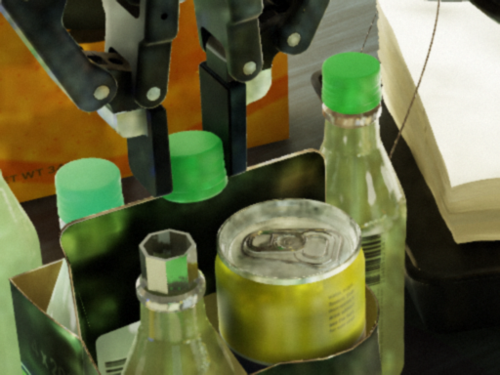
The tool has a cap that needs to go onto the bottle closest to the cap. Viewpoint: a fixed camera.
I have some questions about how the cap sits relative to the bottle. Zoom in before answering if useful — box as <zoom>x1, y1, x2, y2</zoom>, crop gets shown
<zoom>100, 100, 270, 270</zoom>
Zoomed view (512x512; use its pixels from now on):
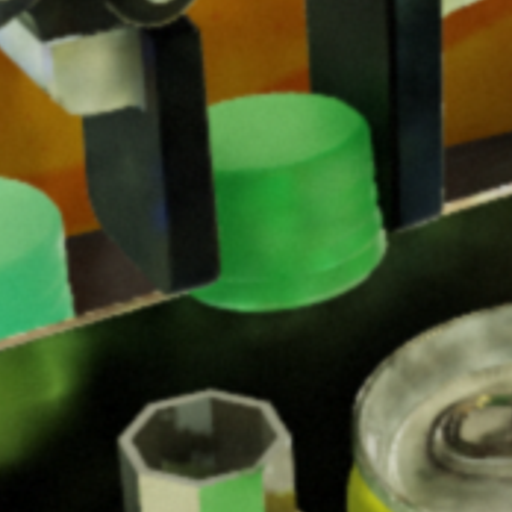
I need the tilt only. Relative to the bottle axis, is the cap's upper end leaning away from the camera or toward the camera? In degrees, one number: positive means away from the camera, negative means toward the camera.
8
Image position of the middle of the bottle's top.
(204, 438)
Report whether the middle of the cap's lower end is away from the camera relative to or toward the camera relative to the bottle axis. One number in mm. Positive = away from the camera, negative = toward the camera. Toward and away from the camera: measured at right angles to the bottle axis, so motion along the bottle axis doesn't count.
7
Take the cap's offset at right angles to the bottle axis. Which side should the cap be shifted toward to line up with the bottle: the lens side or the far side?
the lens side
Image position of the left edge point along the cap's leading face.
(173, 284)
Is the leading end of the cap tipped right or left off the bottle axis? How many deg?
3° right
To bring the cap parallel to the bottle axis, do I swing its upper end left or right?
Right
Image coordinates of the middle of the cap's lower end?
(279, 270)
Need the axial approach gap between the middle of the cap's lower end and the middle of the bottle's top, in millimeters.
19
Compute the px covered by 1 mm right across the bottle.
8.4
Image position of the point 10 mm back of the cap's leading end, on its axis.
(269, 193)
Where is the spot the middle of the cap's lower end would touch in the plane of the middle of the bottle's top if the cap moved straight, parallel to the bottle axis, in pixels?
(289, 399)
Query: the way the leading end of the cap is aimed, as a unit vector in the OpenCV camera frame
[0.11, 0.91, 0.41]
